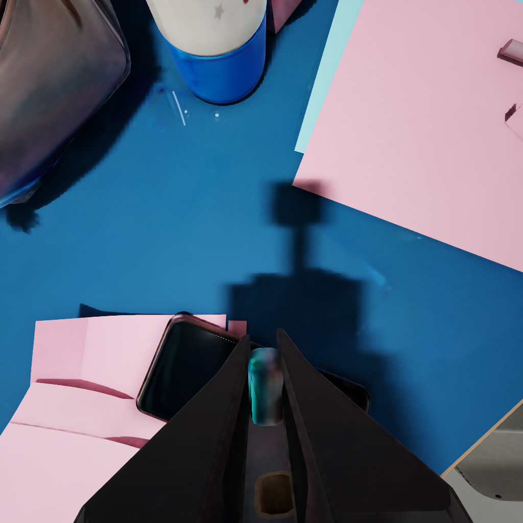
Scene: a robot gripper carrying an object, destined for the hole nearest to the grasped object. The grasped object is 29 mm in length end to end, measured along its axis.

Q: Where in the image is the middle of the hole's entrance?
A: [276, 492]
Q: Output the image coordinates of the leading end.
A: [267, 416]
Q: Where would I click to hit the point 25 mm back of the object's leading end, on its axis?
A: [265, 360]
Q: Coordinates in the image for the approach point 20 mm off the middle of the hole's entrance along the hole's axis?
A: [270, 444]
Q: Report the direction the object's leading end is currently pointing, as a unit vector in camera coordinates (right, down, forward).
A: [0.03, 1.00, 0.08]
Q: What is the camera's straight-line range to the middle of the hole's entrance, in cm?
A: 13.7 cm
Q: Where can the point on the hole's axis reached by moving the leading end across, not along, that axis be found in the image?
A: [266, 415]
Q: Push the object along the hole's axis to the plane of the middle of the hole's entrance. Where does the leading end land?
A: [276, 492]
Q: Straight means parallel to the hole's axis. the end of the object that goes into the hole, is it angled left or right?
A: left
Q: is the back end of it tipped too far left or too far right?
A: right
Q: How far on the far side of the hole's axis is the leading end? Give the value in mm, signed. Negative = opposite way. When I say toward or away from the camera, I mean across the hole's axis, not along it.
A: -0.1
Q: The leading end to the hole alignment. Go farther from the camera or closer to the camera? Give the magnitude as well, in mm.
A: Farther, 0.1 mm
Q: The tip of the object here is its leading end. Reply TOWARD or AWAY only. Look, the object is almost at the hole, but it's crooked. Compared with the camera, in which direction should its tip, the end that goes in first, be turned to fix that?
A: TOWARD
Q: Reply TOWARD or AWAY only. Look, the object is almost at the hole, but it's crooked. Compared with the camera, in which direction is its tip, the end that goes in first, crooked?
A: AWAY
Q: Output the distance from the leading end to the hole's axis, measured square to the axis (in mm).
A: 0.2 mm
